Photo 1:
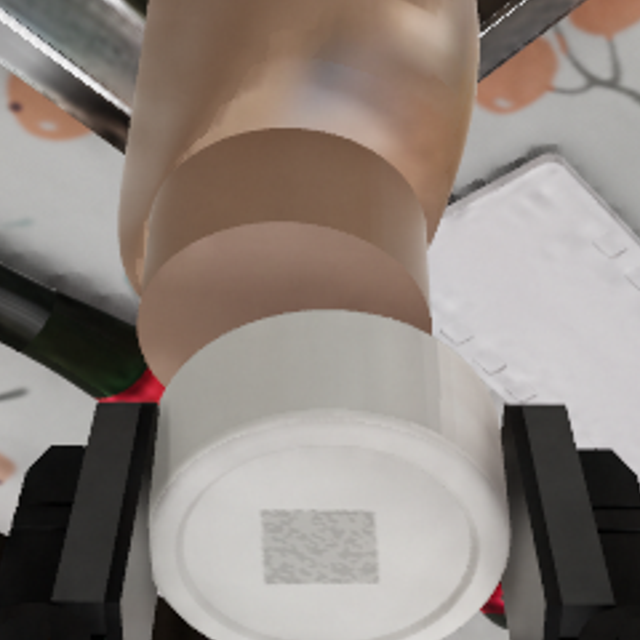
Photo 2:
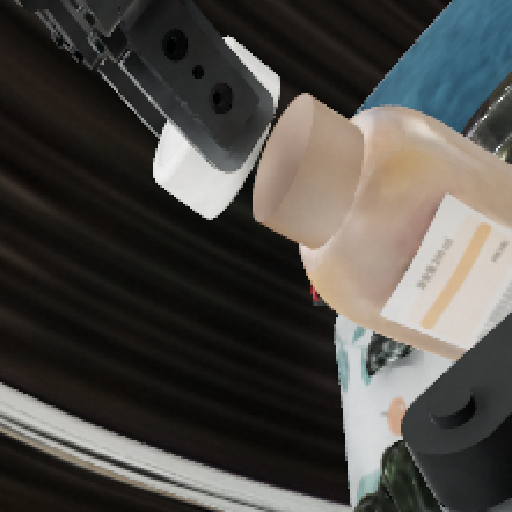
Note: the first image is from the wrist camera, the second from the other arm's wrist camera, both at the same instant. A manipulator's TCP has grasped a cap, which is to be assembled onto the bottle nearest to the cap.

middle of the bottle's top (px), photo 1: [284, 334]
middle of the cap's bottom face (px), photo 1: [326, 441]
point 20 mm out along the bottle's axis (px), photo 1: [280, 456]
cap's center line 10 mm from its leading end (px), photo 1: [326, 502]
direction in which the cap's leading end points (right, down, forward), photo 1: [0.00, -0.60, 0.80]
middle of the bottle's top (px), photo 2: [281, 156]
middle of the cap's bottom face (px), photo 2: [239, 145]
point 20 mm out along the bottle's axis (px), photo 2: [223, 120]
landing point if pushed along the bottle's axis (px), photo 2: [281, 170]
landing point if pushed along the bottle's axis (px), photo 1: [326, 355]
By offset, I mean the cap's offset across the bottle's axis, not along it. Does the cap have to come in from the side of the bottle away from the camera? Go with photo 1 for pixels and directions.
Yes
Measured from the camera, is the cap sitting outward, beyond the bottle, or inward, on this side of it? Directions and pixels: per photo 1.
Outward
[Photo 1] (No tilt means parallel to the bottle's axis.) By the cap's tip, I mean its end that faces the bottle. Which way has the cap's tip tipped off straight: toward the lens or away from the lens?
Away from the lens, by 5°.
